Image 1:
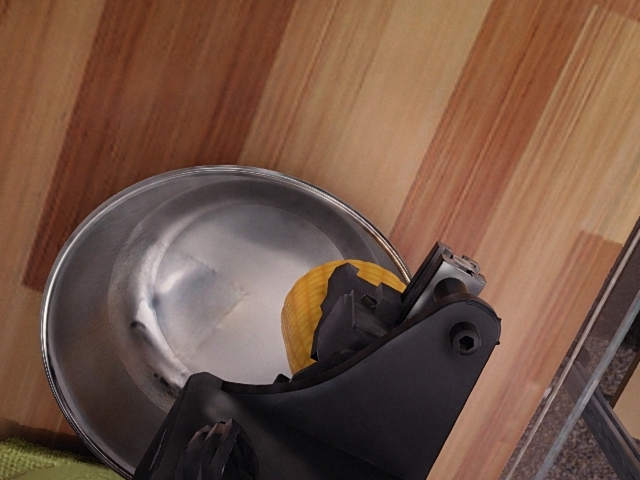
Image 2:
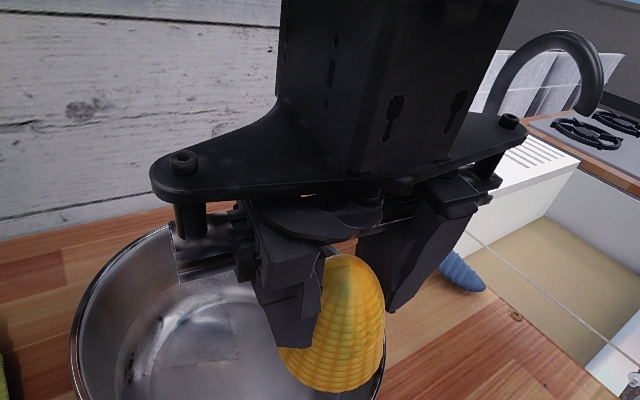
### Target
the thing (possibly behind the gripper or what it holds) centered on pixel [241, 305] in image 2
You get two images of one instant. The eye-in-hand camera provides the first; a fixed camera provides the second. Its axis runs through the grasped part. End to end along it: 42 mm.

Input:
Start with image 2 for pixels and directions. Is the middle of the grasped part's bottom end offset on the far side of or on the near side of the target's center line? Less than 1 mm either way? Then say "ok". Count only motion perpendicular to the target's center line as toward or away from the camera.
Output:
near side
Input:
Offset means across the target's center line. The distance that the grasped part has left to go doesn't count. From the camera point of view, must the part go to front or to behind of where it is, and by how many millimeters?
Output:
To behind, 7.4 mm
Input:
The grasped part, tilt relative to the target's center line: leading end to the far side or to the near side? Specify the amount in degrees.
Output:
far side, 4°
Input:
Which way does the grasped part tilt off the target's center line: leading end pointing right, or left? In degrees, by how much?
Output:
right, 2°
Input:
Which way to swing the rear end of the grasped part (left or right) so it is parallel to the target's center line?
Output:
right
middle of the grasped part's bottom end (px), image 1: x=349, y=323
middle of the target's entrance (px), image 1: x=233, y=353
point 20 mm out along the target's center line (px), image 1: x=221, y=383
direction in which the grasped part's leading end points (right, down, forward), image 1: [0.05, -0.34, 0.94]
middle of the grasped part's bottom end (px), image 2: x=330, y=336
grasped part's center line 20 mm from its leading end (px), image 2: x=338, y=306
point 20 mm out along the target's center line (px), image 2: x=244, y=270
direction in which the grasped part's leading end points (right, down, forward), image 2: [-0.13, 0.76, 0.63]
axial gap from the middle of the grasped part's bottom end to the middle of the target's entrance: 1.7 mm
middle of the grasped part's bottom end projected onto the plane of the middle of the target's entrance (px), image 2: x=329, y=339
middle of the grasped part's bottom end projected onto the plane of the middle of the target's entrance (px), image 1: x=349, y=321
